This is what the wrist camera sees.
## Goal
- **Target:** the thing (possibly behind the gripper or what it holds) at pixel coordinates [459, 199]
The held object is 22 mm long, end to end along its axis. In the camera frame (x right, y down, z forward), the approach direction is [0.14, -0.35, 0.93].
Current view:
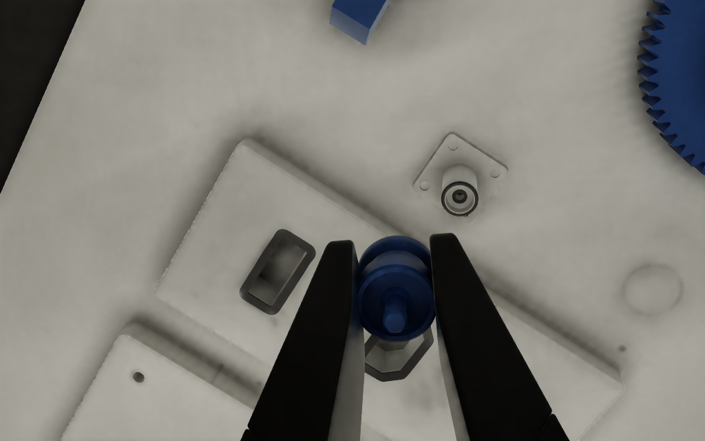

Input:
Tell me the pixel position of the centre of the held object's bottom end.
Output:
(397, 273)

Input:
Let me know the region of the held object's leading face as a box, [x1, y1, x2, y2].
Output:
[357, 234, 438, 310]

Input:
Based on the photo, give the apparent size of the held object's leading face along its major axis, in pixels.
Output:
81 px

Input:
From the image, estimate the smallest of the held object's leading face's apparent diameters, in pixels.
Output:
75 px

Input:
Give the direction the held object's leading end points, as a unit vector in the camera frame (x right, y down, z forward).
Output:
[0.07, -0.26, 0.96]

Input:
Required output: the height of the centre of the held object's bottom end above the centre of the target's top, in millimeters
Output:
40.5 mm

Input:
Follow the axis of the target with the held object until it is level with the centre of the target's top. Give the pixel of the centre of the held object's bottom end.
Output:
(411, 200)

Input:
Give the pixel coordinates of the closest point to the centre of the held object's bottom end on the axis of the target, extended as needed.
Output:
(460, 273)

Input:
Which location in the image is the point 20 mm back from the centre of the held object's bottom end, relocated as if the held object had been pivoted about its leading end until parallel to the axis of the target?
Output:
(387, 327)

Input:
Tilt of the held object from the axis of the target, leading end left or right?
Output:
left

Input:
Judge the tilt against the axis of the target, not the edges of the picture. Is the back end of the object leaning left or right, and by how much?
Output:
Right, 3°

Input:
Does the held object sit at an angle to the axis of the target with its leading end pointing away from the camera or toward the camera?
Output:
away

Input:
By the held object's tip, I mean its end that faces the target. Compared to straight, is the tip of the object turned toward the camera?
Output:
No

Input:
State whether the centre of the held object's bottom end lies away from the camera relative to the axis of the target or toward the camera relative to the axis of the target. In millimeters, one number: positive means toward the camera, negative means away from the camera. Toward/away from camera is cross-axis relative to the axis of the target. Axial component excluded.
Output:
-1.1

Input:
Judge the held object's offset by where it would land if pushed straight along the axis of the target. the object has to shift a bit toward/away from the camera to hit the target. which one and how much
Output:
toward, 1.1 mm

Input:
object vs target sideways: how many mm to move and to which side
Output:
11.0 mm, right

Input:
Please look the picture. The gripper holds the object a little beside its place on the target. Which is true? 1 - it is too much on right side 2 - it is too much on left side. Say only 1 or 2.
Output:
2
